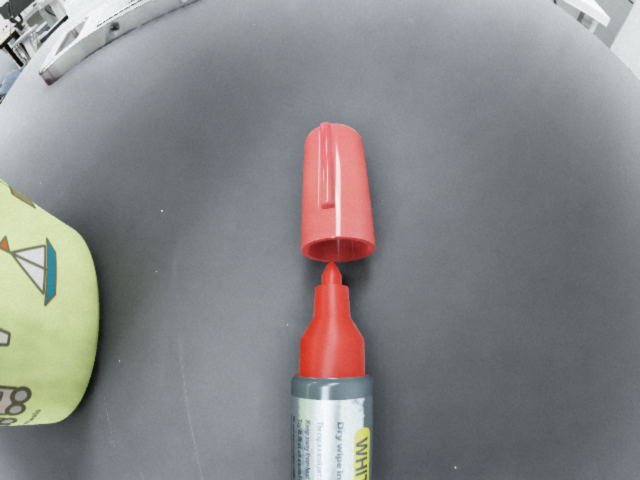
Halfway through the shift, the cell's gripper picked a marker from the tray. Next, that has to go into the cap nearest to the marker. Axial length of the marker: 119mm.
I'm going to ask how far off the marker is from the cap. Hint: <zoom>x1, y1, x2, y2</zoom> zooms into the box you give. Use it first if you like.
<zoom>220, 190, 440, 410</zoom>
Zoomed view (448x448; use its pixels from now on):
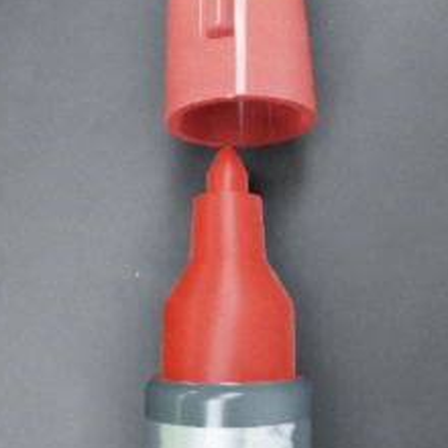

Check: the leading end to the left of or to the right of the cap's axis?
Left

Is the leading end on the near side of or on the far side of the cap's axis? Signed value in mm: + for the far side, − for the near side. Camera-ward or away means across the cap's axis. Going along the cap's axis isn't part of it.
-0.3

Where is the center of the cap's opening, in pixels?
[240, 125]

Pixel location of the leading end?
[226, 146]

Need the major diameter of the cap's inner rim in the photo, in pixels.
128 px

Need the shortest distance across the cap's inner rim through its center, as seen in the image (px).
43 px

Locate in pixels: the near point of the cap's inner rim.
[240, 100]

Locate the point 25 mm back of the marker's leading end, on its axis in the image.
[228, 365]

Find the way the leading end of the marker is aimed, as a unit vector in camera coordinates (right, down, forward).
[0.00, -0.93, 0.38]

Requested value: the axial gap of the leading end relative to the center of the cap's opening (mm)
2.7 mm

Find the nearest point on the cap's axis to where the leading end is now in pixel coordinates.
[241, 146]

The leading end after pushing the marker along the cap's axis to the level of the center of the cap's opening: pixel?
[226, 124]
